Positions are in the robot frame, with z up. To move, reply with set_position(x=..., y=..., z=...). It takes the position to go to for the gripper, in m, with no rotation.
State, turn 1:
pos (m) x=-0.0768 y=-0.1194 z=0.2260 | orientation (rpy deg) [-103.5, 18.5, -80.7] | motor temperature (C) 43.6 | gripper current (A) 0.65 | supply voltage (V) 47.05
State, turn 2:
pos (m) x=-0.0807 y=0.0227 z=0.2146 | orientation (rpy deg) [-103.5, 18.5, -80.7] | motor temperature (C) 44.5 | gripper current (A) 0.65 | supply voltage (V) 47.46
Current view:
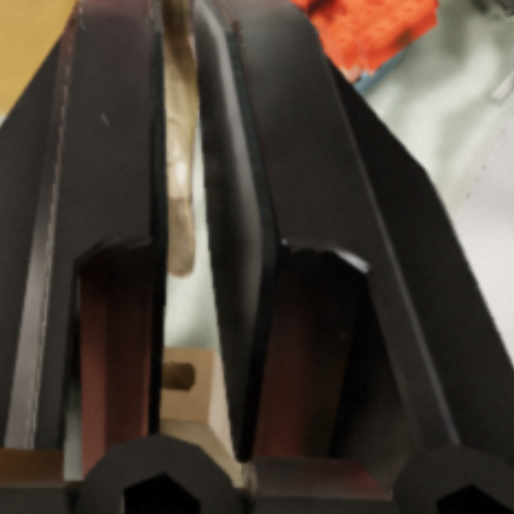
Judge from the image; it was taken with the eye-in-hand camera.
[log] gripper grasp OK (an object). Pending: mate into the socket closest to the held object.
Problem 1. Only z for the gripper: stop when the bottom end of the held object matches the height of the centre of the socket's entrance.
set_position(x=-0.0807, y=0.0227, z=0.1860)
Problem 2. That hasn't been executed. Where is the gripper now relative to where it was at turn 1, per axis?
x=-0.0039 y=0.1421 z=-0.0114
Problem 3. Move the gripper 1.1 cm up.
set_position(x=-0.0807, y=0.0227, z=0.2256)
